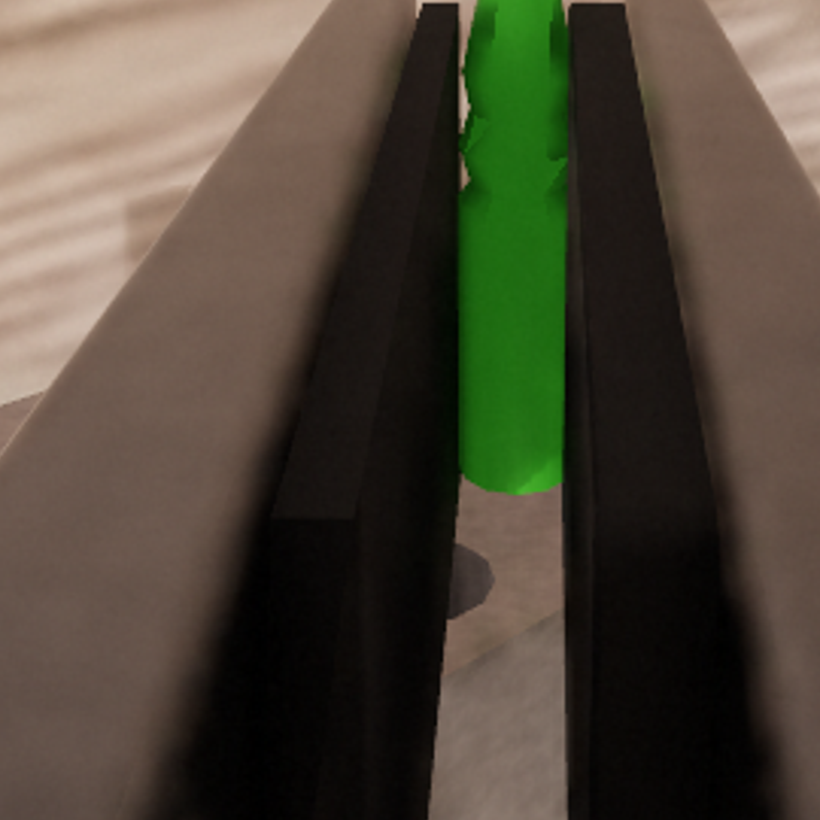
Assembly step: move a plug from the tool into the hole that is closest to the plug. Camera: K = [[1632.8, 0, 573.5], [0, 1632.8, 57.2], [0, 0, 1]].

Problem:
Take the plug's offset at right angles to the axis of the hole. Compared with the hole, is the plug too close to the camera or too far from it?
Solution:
Too close
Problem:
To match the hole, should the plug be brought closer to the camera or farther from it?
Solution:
Farther
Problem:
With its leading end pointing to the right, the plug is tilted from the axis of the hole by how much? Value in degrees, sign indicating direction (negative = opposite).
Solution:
0.3
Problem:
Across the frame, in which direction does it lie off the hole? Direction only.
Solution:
right
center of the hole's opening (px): (420, 579)
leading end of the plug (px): (516, 463)
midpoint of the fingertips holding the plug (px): (518, 239)
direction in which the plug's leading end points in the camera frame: [-0.01, 0.96, 0.28]
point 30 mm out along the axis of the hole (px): (417, 115)
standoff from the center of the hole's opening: 12 mm
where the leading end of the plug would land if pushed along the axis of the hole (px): (515, 641)
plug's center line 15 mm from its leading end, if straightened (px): (519, 212)
